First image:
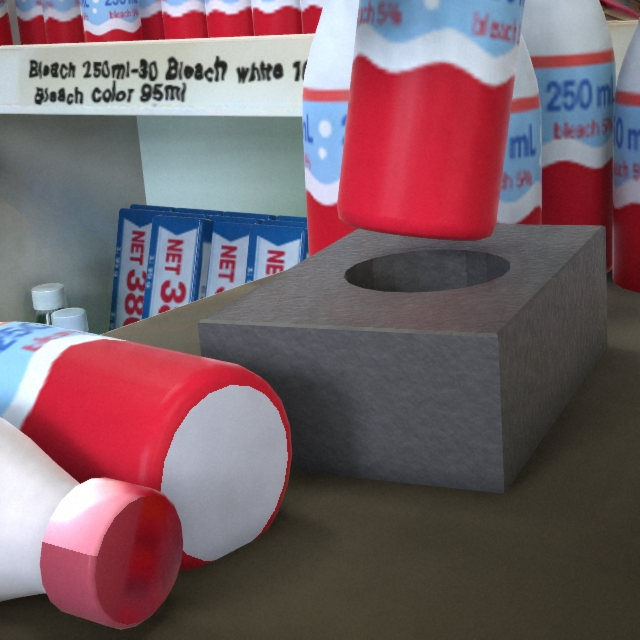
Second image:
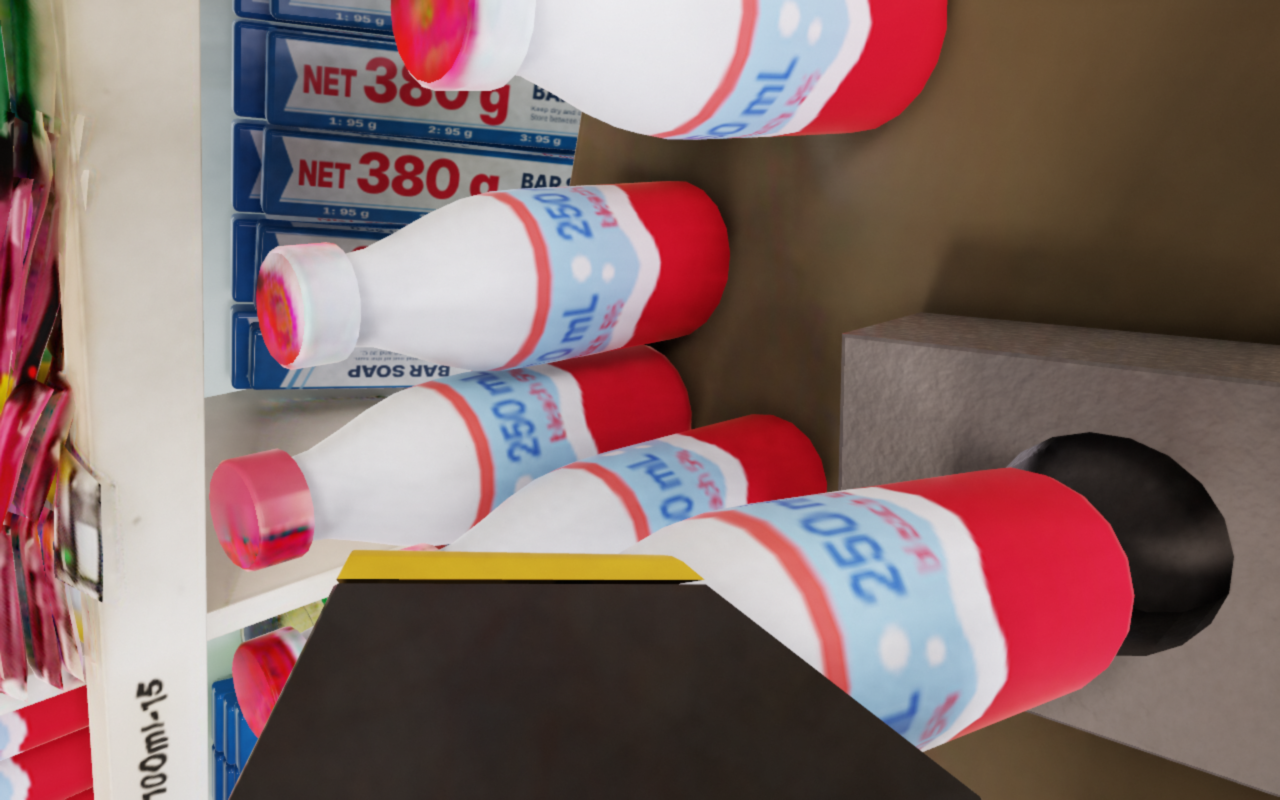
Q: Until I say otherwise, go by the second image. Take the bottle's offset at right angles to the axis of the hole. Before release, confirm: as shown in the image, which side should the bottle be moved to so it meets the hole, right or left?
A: Right

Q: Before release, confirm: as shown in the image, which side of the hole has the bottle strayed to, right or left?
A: Left

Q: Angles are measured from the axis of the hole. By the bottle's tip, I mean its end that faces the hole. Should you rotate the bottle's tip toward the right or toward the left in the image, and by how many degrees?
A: Toward the left, 11°

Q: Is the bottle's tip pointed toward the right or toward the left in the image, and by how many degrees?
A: Toward the right, 11°

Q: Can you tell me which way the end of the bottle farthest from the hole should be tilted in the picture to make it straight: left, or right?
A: Right

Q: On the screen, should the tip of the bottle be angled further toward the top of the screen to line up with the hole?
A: Yes

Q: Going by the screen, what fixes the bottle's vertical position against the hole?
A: Bring it higher

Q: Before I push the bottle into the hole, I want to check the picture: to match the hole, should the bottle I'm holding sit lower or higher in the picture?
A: higher
